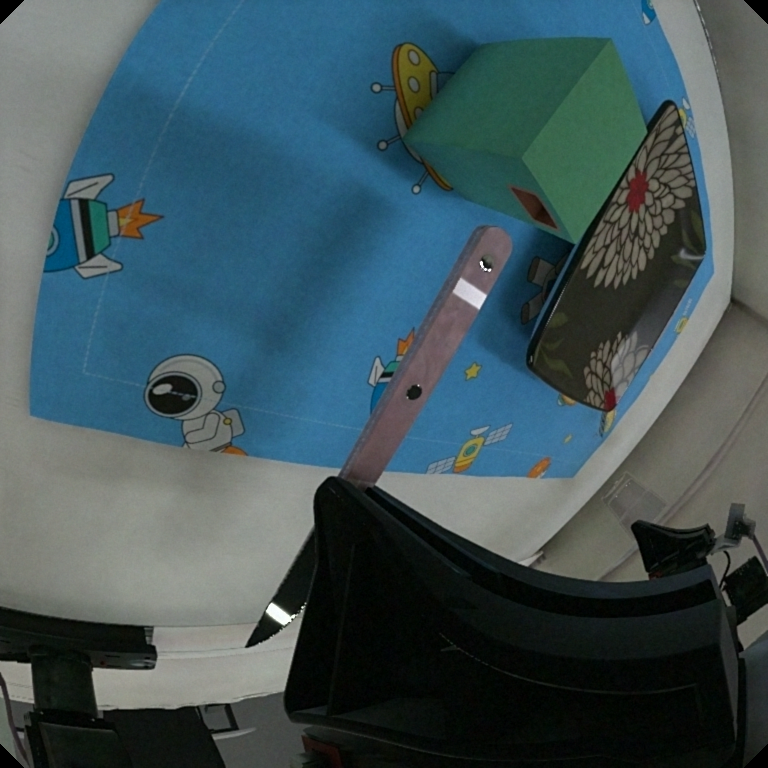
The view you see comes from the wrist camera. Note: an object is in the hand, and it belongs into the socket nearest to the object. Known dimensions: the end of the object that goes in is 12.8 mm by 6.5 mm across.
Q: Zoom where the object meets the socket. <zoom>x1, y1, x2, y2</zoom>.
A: <zoom>380, 110, 600, 330</zoom>
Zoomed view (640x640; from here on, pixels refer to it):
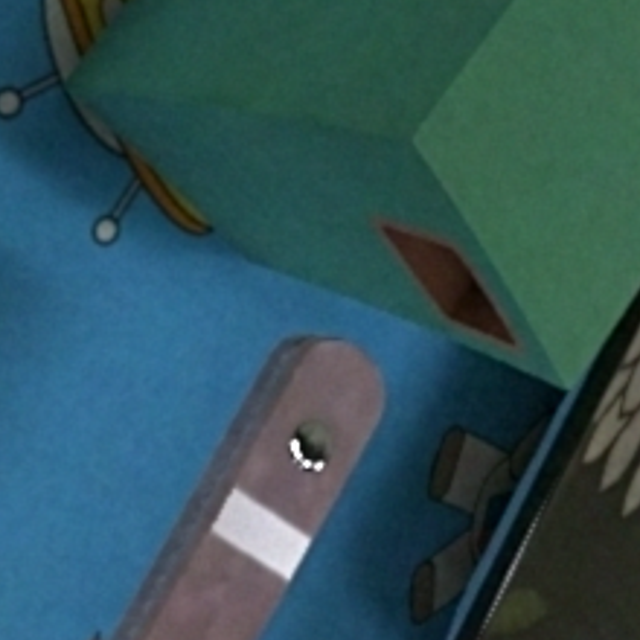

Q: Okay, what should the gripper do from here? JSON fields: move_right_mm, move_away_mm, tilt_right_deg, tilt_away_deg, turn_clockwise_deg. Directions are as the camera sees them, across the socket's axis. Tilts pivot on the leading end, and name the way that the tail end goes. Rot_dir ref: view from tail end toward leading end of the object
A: {"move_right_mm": 5.3, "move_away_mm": -1.8, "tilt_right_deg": -7, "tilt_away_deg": 2, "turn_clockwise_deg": 13}
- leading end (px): [346, 346]
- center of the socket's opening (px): [451, 286]
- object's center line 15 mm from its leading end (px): [282, 465]
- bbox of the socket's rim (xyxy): [376, 223, 519, 348]
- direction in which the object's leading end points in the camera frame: [0.47, -0.85, -0.25]
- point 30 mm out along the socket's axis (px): [294, 505]
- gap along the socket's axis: 12.3 mm
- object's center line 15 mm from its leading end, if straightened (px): [267, 456]
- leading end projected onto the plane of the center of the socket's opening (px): [407, 261]
